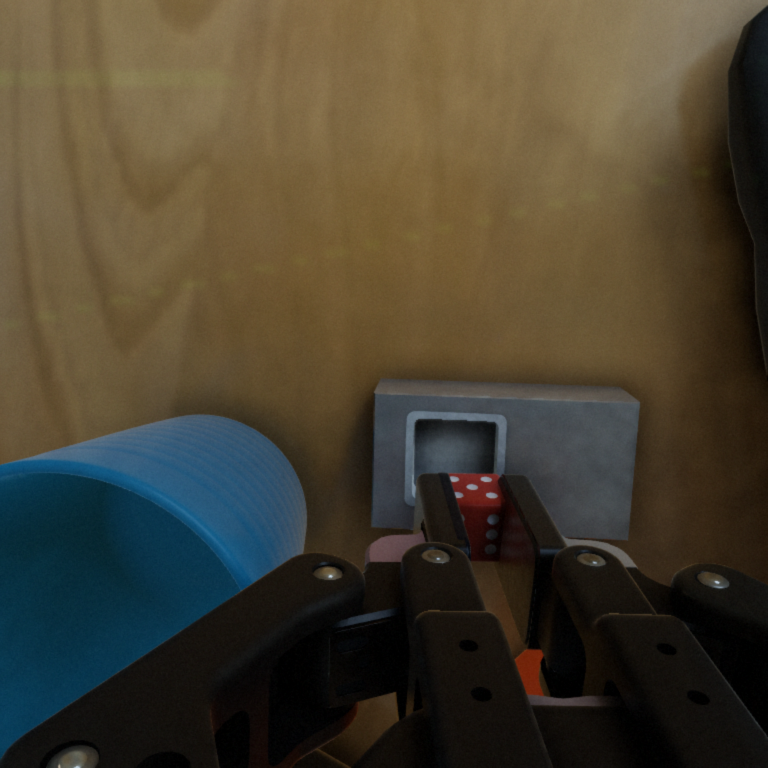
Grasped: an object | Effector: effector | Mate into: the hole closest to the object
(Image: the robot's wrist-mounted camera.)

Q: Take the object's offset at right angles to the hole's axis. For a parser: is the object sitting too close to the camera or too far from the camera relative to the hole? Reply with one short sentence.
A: It is too far from the camera.
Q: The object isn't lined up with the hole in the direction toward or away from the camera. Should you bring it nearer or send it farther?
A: Nearer
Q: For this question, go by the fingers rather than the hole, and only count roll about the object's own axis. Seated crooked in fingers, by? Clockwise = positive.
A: -1.8°
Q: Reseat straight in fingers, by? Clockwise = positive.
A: +1.8°
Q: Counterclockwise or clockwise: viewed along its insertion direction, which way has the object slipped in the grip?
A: It has slipped counterclockwise in the grip.
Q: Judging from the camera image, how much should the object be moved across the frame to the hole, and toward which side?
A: 2.0 mm toward the left
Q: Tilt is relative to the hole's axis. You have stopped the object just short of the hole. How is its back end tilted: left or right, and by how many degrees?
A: Right, 5.2°
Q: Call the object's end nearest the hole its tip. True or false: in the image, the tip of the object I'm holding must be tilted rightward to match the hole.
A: True
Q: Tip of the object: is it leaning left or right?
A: Left.
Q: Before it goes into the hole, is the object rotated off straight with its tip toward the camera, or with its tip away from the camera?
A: It's rotated with its tip toward the camera.
